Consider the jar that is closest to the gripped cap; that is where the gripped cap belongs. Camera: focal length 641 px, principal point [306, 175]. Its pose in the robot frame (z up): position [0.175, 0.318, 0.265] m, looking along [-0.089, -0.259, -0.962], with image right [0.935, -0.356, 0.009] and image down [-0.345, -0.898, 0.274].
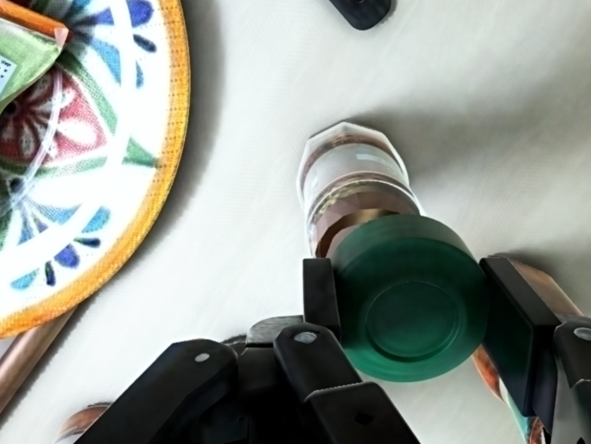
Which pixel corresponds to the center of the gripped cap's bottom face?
[399, 281]
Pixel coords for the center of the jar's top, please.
[372, 266]
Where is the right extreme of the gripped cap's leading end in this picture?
[473, 261]
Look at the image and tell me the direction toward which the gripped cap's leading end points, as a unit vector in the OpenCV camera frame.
[-0.02, -0.36, 0.93]
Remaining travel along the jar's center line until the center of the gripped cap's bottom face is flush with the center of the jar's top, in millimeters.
14.9 mm
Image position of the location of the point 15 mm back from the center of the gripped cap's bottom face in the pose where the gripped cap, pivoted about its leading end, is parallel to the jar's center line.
[408, 308]
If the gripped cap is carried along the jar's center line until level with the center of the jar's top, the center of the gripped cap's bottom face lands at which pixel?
[392, 259]
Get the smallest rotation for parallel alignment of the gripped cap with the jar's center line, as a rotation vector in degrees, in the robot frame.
[-5, 1, 0]
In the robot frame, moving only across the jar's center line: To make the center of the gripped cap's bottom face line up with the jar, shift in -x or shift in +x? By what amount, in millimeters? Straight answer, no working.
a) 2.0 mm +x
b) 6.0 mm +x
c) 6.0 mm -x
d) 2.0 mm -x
c
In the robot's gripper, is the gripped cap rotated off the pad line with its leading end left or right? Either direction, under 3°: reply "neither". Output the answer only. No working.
neither
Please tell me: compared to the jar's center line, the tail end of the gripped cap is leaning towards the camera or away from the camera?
away
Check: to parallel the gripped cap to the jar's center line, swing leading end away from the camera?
yes
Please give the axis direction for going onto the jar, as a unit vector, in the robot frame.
[0.00, 0.00, -1.00]
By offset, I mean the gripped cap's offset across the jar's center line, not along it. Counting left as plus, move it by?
5.9 mm
